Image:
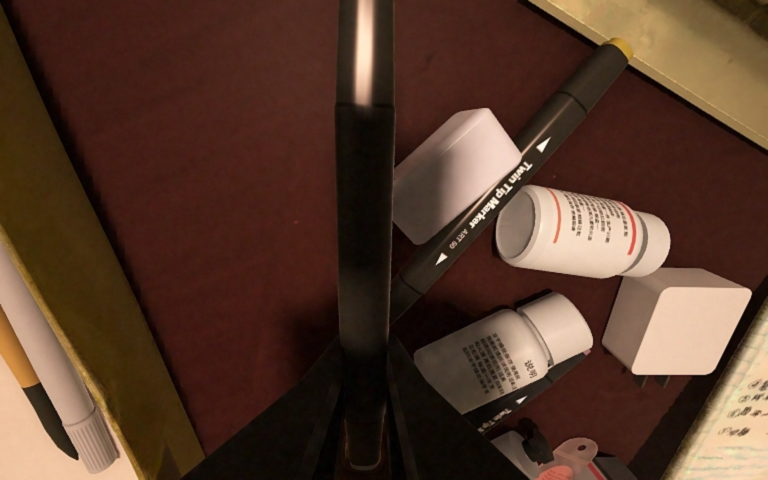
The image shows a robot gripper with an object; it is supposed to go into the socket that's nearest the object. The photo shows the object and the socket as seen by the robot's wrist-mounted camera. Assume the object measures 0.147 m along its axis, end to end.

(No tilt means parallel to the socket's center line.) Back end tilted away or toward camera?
toward

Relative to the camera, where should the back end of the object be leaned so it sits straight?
Away from the camera

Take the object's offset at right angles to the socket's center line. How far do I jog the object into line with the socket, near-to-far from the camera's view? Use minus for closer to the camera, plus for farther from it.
+4.5 mm

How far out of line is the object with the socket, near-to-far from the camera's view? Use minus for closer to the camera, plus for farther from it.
-4.5 mm

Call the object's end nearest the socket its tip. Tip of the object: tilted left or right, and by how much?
Right by 5.4°

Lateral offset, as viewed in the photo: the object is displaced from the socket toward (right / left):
Right
